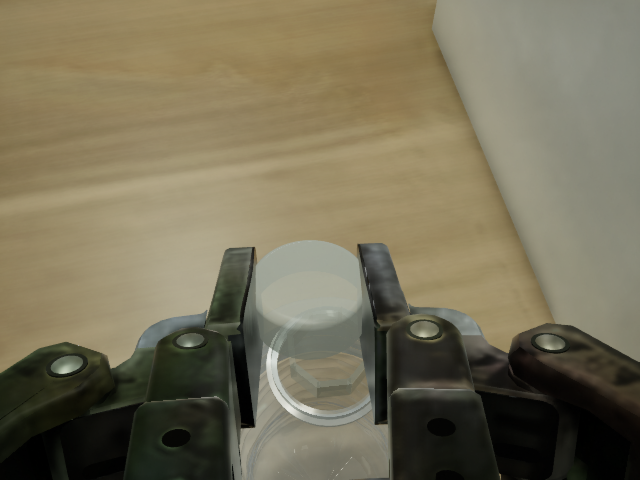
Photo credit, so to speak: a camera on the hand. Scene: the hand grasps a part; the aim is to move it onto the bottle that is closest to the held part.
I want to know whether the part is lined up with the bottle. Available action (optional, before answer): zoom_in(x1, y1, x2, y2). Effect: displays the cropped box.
zoom_in(230, 220, 440, 430)
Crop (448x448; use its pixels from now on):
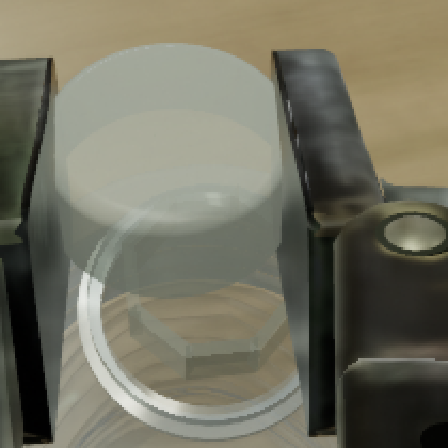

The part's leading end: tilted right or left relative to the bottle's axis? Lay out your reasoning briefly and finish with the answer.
Leading end at (171, 198)
10 mm back along its center line: (167, 133)
If it were straight, that would be at (170, 156)
The difference has a component of 3.6 px left
At about 10.15 px/mm, that's 3.6 / 10.15 = 0.4 mm
Its upper end leans asin(0.4 / 10) = 2° that way, so its leading end points right
Answer: right

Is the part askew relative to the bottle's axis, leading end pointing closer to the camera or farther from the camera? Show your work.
If it were straight, the part would be seen about 24° from end-on
It's seen about 40° from end-on
Its upper end leans 40 - 24 = 16° farther from the camera, so its leading end points closer to the camera
Answer: closer

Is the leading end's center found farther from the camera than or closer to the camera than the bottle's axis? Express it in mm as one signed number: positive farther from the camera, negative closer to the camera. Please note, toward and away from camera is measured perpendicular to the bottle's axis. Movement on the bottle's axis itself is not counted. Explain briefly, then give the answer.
Leading end at (171, 198), bottle at (212, 268)
Gap along the axis ≈ 7.4 mm
Pushed straight on, it lands at (171, 225)
Its miss has a component of 42.1 px farther from the camera
Scale that way ≈ 8.74 px/mm
Offset = 42.1 / 8.74 = 4.8 mm
Answer: 4.8
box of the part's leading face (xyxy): [49, 109, 293, 297]
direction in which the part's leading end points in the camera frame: [0.03, 0.72, 0.70]
